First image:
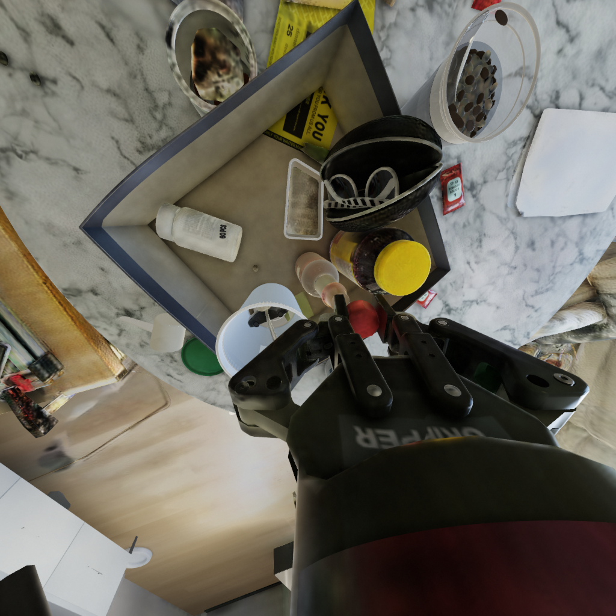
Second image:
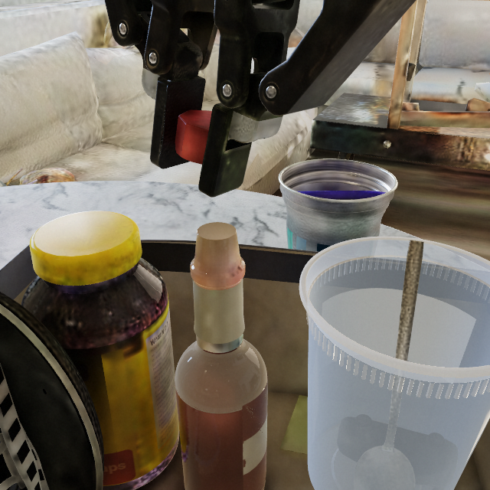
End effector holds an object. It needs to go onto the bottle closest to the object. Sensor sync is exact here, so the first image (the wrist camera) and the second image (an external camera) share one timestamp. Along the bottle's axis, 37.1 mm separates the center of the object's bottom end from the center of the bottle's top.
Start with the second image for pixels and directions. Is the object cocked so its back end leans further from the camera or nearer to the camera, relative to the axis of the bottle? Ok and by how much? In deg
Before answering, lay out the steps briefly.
If it were straight, the object would be seen about 71° from end-on
It's seen about 67° from end-on
Its back end leans 71 - 67 = 4° nearer to the camera, so its leading end points further from the camera
So: nearer, 4 degrees
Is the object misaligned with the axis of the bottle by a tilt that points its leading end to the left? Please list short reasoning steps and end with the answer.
Leading end at [204, 153]
10 mm back along its center line: [207, 130]
If it were straight, that would be at [203, 129]
The difference has a component of 4.5 px to the right
At about 2.42 px/mm, that's 4.5 / 2.42 = 1.9 mm
Its back end leans asin(1.9 / 10) = 11° that way, so its leading end points to the left
So: yes
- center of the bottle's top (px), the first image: [340, 302]
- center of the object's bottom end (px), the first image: [358, 314]
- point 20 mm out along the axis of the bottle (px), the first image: [347, 310]
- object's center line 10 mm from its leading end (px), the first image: [361, 321]
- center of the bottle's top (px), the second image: [216, 230]
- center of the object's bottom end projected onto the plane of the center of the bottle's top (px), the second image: [207, 231]
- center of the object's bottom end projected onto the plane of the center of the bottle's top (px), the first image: [343, 298]
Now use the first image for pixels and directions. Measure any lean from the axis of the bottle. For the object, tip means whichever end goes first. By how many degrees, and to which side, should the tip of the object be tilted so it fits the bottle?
10° to the left
